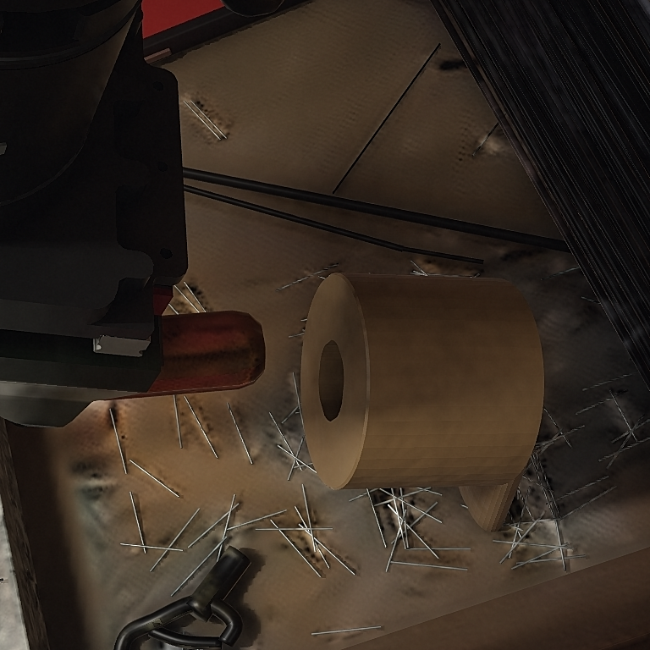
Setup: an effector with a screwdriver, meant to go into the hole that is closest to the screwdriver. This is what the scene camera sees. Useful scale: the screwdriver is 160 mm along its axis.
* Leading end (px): (265, 347)
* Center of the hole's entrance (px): (330, 380)
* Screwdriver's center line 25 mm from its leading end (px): (170, 354)
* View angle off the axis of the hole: 72 deg
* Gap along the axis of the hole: 17.5 mm
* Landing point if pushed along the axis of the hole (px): (329, 348)
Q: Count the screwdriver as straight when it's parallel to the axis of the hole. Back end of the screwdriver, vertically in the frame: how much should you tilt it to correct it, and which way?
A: 5°, up
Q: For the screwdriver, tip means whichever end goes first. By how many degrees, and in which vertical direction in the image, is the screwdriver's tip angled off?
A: 5° up
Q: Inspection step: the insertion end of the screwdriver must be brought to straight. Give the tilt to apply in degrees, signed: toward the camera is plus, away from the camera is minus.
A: -9°
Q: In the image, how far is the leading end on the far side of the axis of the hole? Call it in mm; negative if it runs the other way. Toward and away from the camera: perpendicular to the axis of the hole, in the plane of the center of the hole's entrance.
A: 1.7
